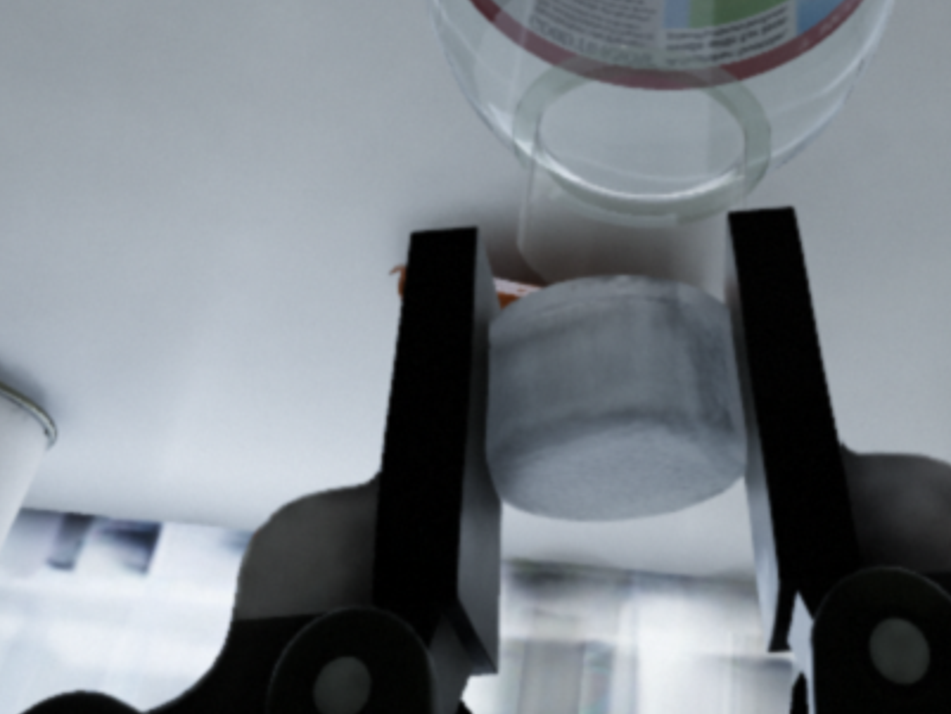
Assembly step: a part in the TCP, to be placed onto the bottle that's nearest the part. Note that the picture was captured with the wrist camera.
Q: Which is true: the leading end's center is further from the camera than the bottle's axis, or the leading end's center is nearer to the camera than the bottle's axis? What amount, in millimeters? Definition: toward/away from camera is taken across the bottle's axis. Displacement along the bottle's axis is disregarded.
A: 9.2 mm further

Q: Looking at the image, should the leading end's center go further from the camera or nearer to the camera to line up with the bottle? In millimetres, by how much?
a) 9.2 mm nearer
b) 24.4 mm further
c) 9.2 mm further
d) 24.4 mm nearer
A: a

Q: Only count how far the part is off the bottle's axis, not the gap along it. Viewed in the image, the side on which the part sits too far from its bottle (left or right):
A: Left

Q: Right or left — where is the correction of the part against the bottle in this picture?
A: Right

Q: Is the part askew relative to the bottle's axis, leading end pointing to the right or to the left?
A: Left

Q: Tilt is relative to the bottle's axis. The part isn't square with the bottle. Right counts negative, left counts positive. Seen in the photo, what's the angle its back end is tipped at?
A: -8°

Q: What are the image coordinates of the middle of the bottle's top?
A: (640, 151)

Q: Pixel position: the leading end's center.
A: (609, 348)

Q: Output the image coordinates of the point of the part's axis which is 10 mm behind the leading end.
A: (615, 433)

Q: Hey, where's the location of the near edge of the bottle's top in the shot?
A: (650, 56)

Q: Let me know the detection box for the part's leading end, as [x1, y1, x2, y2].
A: [477, 275, 739, 409]

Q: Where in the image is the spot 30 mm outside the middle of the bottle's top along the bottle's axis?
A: (619, 385)

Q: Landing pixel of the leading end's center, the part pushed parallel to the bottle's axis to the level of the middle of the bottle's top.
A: (623, 199)

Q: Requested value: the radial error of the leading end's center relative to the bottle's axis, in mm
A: 9.3
